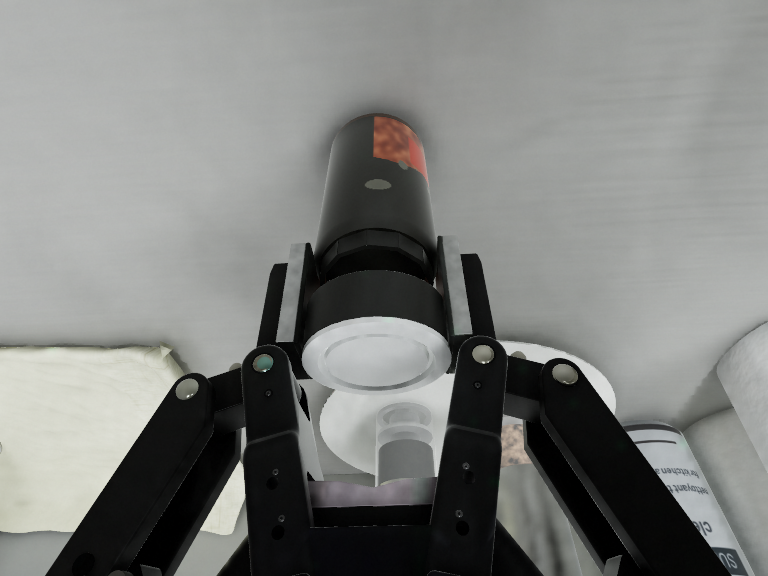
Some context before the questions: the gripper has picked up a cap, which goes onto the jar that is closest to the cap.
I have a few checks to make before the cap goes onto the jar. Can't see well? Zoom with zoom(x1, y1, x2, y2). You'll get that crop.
zoom(290, 190, 510, 410)
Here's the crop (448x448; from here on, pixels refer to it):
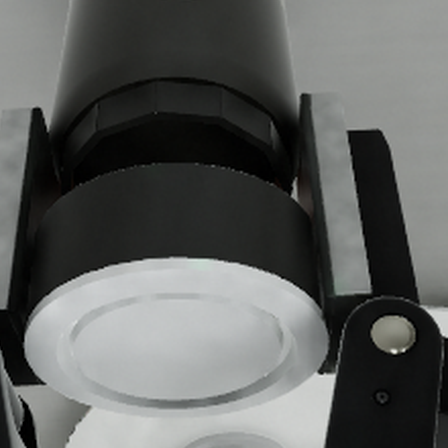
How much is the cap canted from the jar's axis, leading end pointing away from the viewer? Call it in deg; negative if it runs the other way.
-7
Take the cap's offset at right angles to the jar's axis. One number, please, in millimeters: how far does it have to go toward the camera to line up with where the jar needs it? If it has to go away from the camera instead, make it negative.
+2 mm
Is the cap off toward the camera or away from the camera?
away from the camera
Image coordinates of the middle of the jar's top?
(175, 201)
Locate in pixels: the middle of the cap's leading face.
(175, 253)
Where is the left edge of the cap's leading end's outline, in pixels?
(34, 253)
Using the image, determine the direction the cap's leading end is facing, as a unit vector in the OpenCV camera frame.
[-0.02, -0.79, 0.62]
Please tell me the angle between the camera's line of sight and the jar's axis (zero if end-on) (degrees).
45°
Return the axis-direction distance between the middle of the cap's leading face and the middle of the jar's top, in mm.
9 mm
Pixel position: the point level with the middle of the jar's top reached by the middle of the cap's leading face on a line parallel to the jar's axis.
(176, 209)
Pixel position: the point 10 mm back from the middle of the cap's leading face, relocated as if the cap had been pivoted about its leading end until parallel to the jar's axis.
(175, 307)
